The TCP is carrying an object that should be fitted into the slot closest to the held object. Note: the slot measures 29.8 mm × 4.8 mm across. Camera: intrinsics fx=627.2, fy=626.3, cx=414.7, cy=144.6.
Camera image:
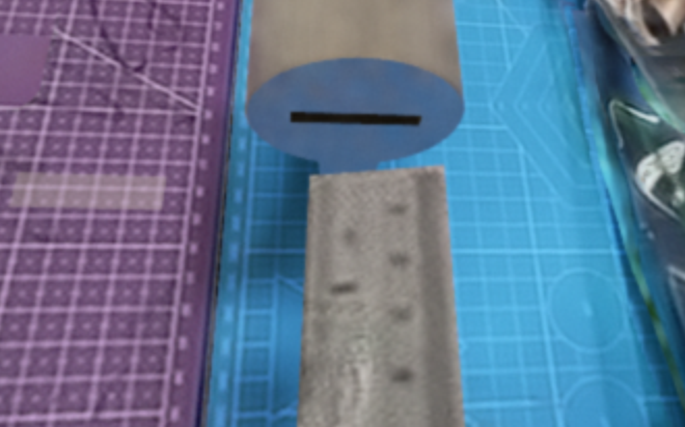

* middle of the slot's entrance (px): (356, 118)
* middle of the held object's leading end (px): (377, 171)

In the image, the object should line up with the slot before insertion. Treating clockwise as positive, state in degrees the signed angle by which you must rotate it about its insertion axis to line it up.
+14.2°
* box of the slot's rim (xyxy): [290, 111, 422, 125]
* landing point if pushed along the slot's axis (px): (373, 83)
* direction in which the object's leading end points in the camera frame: [-0.04, -0.85, 0.53]
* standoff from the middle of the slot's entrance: 2.0 cm
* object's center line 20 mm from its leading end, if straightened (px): (380, 273)
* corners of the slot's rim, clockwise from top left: (290, 111), (422, 115), (419, 125), (290, 122)
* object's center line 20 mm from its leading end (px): (378, 270)

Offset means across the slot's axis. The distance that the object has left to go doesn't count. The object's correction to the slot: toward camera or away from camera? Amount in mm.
Away from camera, 15 mm.

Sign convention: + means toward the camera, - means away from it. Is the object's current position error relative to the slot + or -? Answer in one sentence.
The error is +.

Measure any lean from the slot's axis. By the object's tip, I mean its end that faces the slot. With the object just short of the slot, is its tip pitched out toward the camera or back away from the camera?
Back away from the camera

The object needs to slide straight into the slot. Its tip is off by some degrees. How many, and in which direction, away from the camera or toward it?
5.1 degrees, away from the camera.
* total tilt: 5.2°
